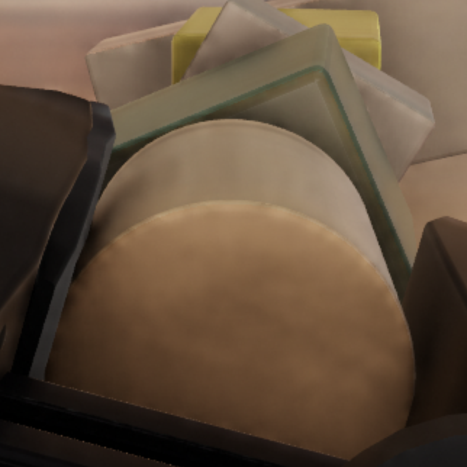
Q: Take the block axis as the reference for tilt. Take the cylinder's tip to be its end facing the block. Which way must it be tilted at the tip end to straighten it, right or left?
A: right
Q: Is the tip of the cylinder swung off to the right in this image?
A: No.
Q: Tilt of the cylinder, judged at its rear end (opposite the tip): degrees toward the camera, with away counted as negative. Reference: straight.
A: 2.2°
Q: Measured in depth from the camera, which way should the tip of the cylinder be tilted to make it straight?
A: Toward the camera
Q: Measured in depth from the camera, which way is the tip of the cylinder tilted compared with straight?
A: Away from the camera
